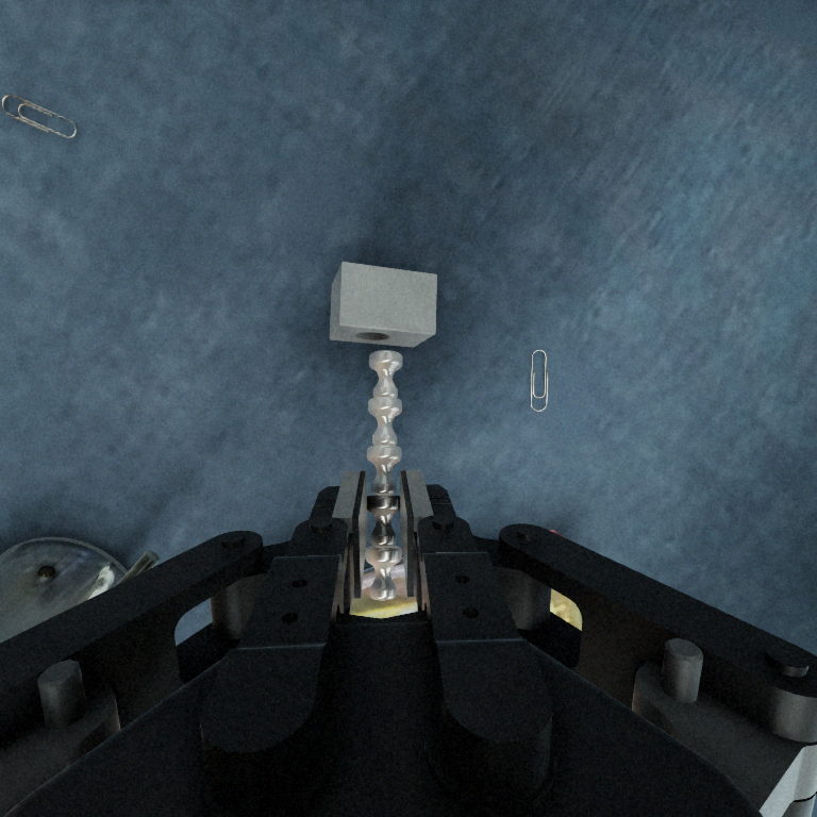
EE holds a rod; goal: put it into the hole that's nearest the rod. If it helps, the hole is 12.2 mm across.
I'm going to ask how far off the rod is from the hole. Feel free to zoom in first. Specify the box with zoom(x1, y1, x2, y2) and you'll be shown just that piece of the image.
zoom(320, 300, 500, 480)
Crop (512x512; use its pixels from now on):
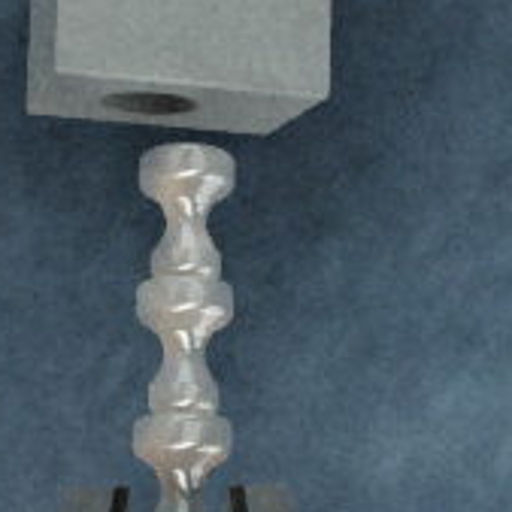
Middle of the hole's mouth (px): [149, 103]
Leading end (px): [187, 155]
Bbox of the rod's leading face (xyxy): [139, 140, 234, 170]
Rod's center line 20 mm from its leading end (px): [185, 317]
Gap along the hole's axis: 6.4 mm
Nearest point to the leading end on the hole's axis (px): [147, 155]
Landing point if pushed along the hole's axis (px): [188, 103]
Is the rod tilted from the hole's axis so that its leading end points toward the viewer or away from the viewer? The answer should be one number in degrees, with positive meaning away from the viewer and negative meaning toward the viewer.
8
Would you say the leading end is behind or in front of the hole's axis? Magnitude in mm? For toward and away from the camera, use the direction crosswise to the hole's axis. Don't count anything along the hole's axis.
0.8 mm in front
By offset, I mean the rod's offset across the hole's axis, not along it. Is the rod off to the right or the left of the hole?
It's off to the right.
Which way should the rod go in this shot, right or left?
It should go left.
